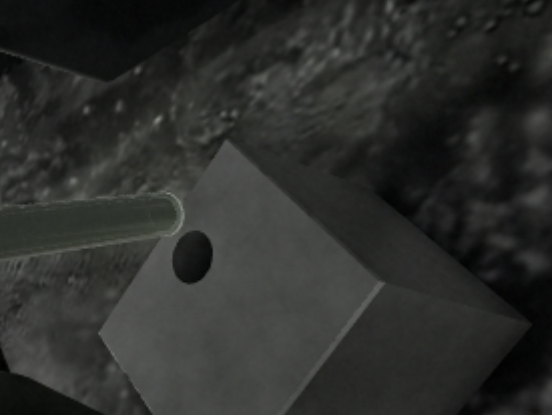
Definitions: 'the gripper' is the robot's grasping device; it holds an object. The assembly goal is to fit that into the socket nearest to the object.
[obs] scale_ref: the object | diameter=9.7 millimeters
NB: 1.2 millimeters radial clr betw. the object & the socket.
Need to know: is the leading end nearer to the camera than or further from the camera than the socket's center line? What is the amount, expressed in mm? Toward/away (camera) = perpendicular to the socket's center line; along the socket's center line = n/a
0.9 mm further
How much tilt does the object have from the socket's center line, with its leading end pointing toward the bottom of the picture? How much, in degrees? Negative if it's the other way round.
-12
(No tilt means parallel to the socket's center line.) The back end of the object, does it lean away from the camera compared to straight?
No
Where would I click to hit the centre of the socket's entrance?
[192, 257]
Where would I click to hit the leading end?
[164, 214]
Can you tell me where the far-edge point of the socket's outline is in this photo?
[173, 251]
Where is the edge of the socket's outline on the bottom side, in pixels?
[185, 283]
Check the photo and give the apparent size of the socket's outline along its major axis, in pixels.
54
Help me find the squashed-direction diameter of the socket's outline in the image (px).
39
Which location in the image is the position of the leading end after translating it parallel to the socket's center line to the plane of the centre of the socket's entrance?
[197, 223]
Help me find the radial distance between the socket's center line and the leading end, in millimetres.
7.7
